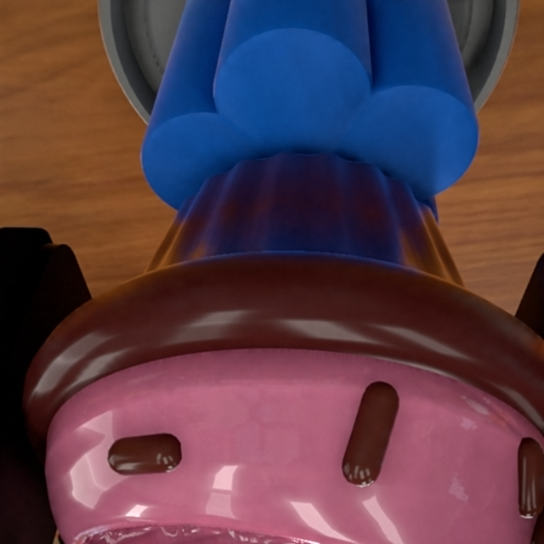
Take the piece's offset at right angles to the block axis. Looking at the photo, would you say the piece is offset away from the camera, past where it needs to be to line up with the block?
Yes
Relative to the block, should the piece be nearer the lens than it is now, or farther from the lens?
Nearer
